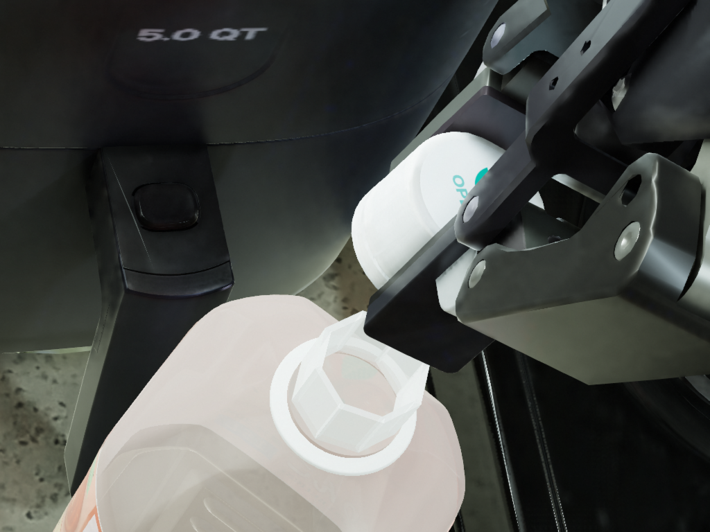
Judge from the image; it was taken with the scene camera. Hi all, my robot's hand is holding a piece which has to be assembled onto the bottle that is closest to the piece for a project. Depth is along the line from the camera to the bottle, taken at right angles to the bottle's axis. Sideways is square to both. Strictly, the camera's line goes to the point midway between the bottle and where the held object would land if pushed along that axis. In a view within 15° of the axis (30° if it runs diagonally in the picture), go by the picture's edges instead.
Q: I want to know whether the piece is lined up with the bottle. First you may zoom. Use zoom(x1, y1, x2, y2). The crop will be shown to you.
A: zoom(240, 140, 580, 480)
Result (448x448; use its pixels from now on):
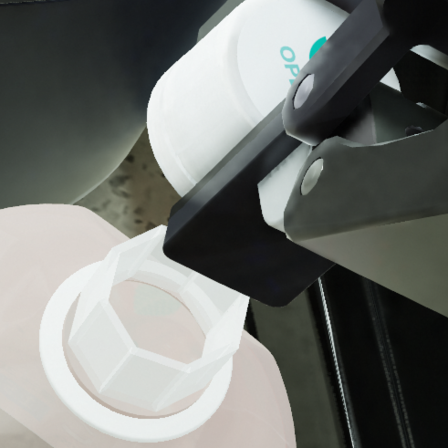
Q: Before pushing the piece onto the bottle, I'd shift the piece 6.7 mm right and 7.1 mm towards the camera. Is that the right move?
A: Not yet. Swing the piece's top 5 deg left and 11 deg towards the camera, pivoting on its leading end. Then make that move, and guide it straight on.
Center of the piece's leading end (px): (238, 146)
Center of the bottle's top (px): (175, 297)
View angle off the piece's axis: 45 deg
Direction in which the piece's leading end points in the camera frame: [-0.48, 0.49, 0.73]
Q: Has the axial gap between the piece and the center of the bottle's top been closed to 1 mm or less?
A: No
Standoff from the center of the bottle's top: 34.1 mm
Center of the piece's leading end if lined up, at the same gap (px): (249, 207)
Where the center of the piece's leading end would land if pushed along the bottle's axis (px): (166, 240)
